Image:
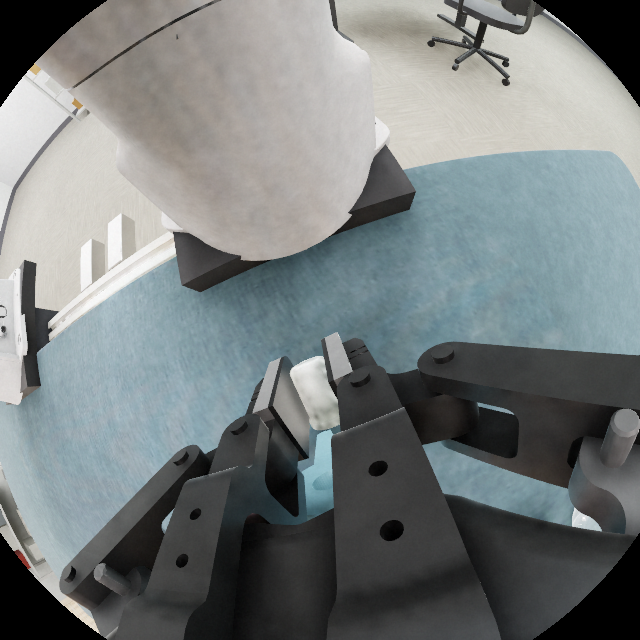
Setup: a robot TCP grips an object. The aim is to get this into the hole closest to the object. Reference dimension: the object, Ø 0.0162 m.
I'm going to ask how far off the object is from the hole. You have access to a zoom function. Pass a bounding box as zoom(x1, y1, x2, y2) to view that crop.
zoom(220, 320, 450, 550)
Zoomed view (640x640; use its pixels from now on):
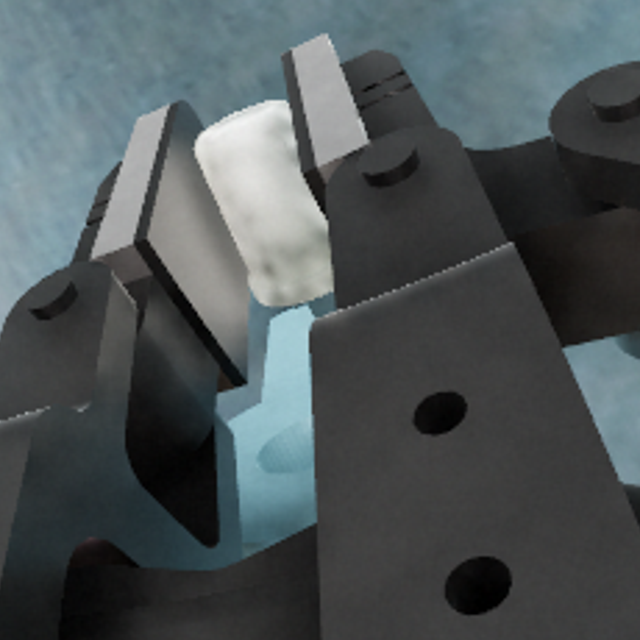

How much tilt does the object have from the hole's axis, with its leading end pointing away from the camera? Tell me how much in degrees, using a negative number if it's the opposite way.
10

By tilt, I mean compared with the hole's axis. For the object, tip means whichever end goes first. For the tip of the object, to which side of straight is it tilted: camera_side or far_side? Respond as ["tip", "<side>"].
["tip", "far_side"]

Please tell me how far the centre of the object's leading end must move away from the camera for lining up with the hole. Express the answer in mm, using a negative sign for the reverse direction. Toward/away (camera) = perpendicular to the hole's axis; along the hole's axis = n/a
3.1

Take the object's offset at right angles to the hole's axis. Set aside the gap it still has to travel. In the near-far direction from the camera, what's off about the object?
It's too near the camera.

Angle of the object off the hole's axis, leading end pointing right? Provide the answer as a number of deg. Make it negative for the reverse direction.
2

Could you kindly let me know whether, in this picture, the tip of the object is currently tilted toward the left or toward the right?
The tip is tilted toward the right.

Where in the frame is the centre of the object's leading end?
(312, 273)

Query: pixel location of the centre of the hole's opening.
(313, 439)

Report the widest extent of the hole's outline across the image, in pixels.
125

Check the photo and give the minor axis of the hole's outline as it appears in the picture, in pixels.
49

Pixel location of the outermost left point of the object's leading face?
(256, 299)

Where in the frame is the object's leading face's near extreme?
(326, 294)

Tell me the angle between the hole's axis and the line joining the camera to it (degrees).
66

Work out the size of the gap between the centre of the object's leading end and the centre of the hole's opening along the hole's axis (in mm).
23.5

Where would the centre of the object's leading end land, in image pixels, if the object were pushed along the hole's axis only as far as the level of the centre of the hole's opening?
(380, 418)

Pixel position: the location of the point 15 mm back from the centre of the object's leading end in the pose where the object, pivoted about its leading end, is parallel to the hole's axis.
(266, 171)
